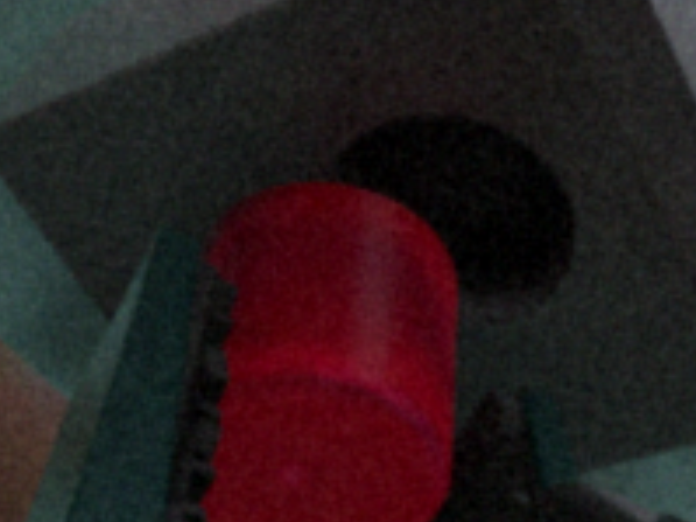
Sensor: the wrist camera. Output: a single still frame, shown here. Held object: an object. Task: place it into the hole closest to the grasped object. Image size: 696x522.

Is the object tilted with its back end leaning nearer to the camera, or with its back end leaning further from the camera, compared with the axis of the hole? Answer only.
Further
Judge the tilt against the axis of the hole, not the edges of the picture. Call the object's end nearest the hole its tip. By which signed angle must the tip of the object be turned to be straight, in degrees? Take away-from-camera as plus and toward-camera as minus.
+3°
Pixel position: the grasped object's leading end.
(328, 282)
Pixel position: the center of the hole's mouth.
(445, 227)
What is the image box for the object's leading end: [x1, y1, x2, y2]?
[200, 180, 457, 372]
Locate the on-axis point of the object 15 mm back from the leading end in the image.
(313, 377)
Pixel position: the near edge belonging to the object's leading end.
(364, 185)
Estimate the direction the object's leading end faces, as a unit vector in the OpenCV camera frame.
[0.05, -0.73, 0.68]
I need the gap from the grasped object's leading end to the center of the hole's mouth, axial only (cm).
1.6 cm
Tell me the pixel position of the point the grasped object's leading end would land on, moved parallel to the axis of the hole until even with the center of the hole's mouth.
(361, 205)
